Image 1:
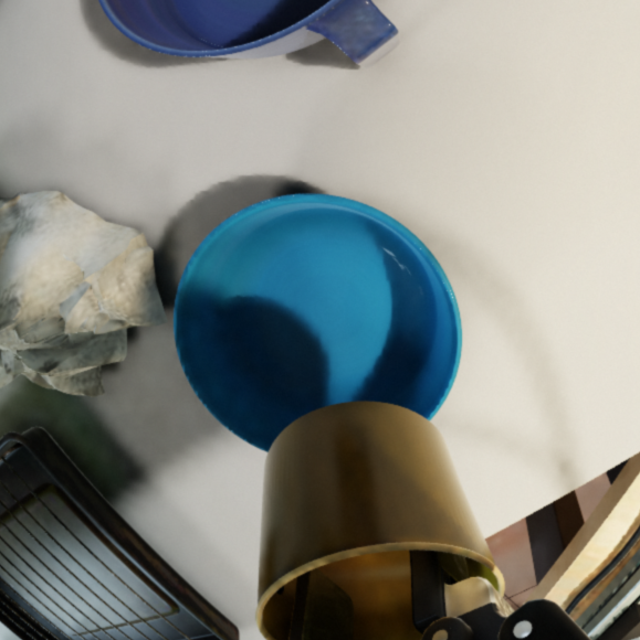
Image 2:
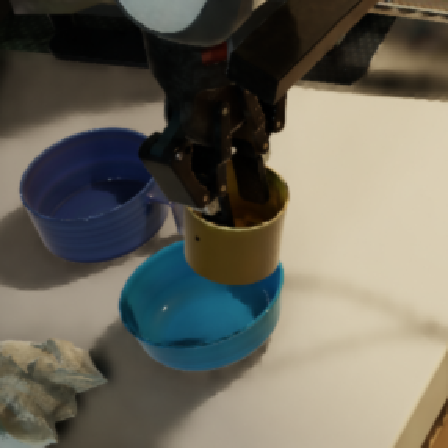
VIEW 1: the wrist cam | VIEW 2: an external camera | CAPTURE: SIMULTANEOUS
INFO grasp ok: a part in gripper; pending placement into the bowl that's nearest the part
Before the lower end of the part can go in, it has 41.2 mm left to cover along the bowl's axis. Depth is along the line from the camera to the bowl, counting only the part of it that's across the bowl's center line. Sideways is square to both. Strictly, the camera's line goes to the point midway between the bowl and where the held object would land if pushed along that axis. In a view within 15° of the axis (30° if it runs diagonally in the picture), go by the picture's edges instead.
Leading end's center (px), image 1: x=357, y=472
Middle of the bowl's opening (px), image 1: x=309, y=345
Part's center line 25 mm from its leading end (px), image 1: x=366, y=530
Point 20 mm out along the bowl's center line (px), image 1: x=298, y=368
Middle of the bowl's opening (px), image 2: x=200, y=288
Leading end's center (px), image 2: x=232, y=253
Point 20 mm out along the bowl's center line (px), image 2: x=193, y=267
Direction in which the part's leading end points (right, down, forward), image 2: [-0.04, 0.75, 0.66]
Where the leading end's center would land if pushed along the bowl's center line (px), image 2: x=246, y=297
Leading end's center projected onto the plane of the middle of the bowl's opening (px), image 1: x=369, y=410

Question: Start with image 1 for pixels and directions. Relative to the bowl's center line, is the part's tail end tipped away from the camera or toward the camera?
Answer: Away

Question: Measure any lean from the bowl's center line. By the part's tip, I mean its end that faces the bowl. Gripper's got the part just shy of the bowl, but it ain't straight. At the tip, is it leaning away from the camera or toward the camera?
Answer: Toward

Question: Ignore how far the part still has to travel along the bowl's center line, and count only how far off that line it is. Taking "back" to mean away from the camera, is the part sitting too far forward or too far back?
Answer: too far back

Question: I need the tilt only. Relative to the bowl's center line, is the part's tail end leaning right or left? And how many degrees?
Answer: 15 deg right

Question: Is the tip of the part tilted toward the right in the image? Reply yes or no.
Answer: no

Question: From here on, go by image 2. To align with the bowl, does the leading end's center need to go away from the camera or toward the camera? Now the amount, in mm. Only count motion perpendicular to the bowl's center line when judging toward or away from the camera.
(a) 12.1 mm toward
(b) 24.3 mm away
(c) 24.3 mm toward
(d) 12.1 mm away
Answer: b

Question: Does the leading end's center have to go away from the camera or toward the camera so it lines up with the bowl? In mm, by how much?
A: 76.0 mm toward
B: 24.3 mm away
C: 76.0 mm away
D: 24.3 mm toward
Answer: B
